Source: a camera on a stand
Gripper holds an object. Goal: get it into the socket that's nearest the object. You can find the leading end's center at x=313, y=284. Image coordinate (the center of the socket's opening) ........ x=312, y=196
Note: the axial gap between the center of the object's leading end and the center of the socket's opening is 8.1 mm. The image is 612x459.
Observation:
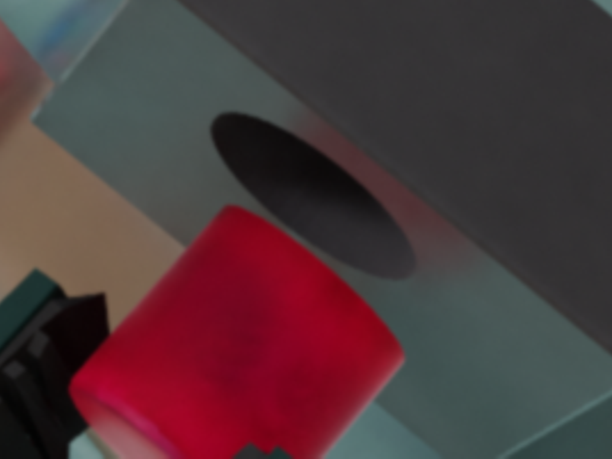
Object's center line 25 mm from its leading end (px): x=175, y=441
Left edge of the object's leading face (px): x=223, y=204
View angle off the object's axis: 79°
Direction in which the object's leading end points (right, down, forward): [0.64, -0.72, 0.27]
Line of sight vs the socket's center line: 72°
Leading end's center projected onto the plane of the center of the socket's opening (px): x=353, y=232
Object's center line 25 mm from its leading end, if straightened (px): x=188, y=445
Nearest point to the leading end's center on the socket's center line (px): x=271, y=247

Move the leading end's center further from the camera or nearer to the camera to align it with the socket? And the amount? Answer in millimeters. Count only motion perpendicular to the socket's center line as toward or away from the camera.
Nearer, 1.1 mm

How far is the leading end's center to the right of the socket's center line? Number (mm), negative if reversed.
6.6

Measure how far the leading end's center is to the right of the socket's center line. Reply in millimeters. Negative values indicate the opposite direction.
6.6

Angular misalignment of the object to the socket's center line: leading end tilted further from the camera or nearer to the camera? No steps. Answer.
Nearer

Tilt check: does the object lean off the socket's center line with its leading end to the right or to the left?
Right

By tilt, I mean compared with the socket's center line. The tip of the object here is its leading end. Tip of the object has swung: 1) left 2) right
2
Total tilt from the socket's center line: 7°
